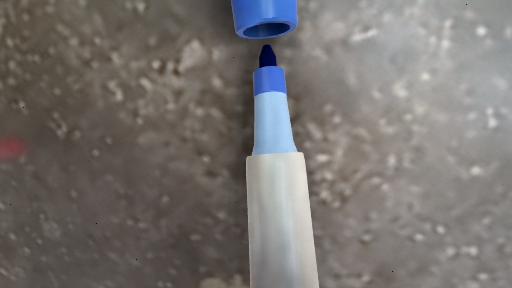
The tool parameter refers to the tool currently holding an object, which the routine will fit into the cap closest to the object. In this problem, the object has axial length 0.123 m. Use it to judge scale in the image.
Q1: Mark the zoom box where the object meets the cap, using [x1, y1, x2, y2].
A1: [170, 0, 330, 160]
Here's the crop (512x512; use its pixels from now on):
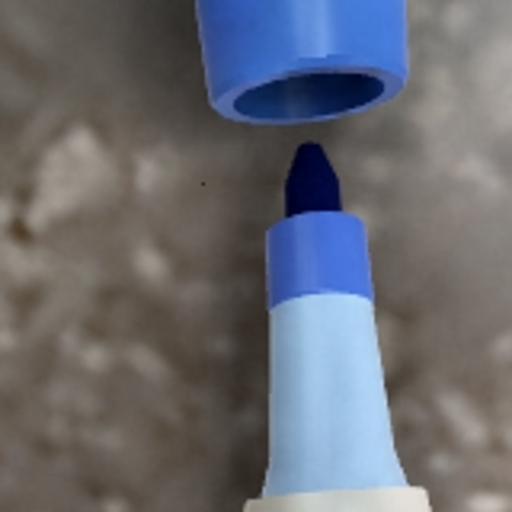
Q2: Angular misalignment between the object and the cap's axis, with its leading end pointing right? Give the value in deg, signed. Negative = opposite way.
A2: 0.7
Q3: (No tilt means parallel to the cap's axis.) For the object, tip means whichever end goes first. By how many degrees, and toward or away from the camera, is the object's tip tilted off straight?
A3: 16.4 degrees, away from the camera.
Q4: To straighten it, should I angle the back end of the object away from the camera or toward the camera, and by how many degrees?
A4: Away from the camera, 16.4 degrees
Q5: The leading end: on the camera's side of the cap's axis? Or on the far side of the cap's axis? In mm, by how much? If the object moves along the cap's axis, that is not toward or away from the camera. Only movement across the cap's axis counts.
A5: far side, 2 mm
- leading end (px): (308, 145)
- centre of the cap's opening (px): (308, 98)
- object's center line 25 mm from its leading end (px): (332, 465)
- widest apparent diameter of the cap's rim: 152 px
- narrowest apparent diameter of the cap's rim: 43 px
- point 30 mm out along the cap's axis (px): (342, 489)
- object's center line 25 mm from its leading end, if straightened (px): (336, 461)
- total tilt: 16.4°
